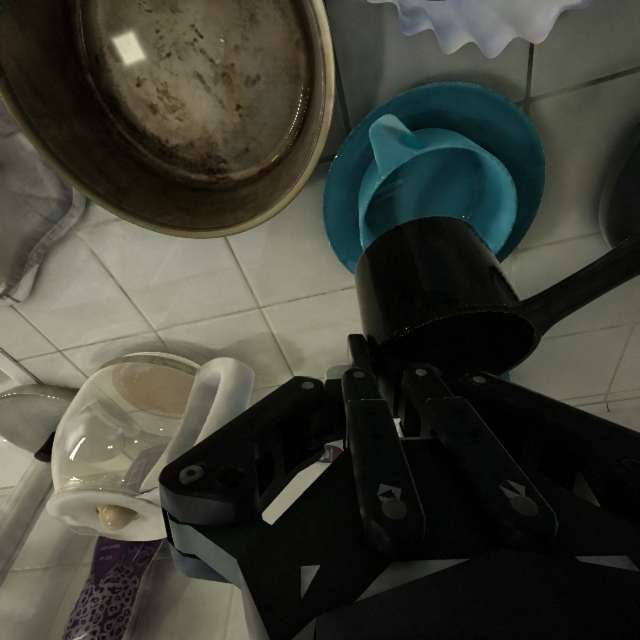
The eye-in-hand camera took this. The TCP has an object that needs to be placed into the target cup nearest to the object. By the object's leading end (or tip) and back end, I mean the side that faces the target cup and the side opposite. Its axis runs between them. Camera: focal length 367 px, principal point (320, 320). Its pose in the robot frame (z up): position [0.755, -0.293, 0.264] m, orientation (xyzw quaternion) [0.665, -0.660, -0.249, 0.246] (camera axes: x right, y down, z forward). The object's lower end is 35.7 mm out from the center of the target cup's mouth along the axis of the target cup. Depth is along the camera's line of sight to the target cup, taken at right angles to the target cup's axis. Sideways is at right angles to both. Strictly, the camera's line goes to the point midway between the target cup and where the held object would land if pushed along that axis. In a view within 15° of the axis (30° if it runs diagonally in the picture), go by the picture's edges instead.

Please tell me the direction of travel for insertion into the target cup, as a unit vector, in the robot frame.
[0.00, 0.00, -1.00]
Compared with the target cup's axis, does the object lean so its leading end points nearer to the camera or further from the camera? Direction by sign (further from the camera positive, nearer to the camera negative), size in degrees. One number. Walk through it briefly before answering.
If it were straight, the object would be seen about 35° from end-on
It's seen about 49° from end-on
Its back end leans 49 - 35 = 14° further from the camera, so its leading end points nearer to the camera
Answer: -14
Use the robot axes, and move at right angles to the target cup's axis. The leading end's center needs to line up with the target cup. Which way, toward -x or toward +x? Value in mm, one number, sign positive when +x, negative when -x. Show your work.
Move to the right ≈ 18.4 mm, along [0.50, -0.87, 0.00]
Move further from the camera ≈ 4.6 mm, along [-0.87, -0.50, 0.00]
x: 18.4 × 0.5 + 4.6 × -0.87 = 5.2 mm
Answer: 5.2
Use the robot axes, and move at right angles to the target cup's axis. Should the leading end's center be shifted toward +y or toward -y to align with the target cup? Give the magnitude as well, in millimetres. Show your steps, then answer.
Move to the right ≈ 18.4 mm, along [0.50, -0.87, 0.00]
Move further from the camera ≈ 4.6 mm, along [-0.87, -0.50, 0.00]
y: 18.4 × -0.87 + 4.6 × -0.5 = -18.3 mm
Answer: 18.3 mm -y
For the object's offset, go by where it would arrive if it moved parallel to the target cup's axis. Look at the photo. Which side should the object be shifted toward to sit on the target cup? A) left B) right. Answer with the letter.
B
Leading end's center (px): (416, 265)
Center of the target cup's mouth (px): (436, 226)
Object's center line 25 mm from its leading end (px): (429, 300)
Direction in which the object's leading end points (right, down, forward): [-0.10, -0.80, 0.59]
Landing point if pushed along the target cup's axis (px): (405, 233)
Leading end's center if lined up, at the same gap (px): (452, 257)
